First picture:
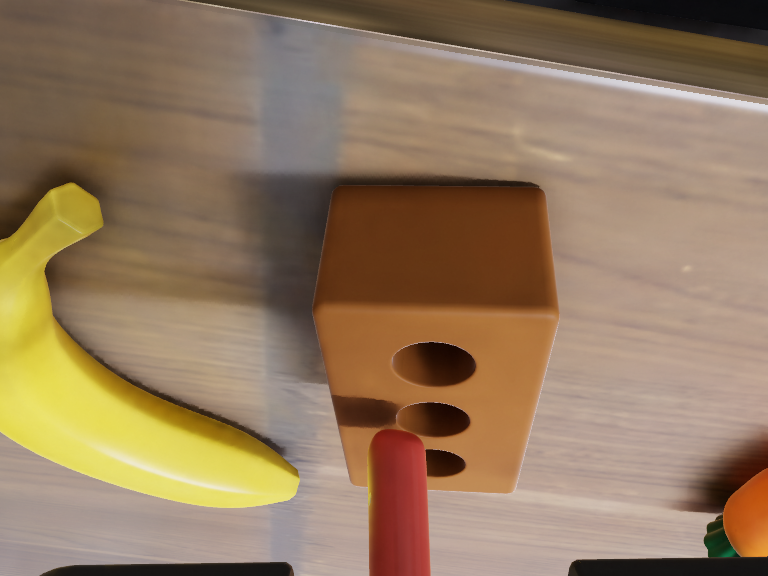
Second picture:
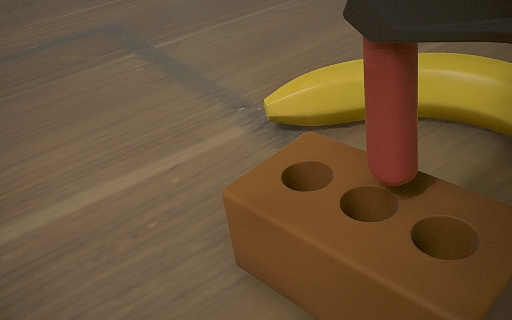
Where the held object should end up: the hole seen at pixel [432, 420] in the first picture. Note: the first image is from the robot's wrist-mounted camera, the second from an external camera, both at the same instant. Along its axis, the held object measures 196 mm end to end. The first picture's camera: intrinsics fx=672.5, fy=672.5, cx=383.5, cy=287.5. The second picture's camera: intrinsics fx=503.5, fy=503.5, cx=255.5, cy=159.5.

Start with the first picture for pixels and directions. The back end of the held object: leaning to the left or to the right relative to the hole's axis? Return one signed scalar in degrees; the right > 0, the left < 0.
0
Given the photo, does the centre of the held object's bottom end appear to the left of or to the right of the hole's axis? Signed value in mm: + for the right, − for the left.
-9.6
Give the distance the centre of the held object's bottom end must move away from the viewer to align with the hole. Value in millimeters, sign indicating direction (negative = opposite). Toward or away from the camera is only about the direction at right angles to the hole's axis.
2.6
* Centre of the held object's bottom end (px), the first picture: (395, 434)
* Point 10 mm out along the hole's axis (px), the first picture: (431, 454)
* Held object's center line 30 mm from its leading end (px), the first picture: (389, 550)
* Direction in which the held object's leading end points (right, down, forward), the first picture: [0.06, -0.77, 0.64]
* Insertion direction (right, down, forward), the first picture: [0.07, -0.77, 0.63]
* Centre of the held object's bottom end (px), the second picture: (392, 178)
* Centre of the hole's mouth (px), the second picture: (369, 202)
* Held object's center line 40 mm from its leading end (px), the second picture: (398, 74)
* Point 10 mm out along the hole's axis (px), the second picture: (369, 180)
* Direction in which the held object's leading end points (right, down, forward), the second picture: [0.11, 0.81, 0.58]
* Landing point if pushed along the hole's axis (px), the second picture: (391, 192)
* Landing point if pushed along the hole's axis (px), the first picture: (397, 414)
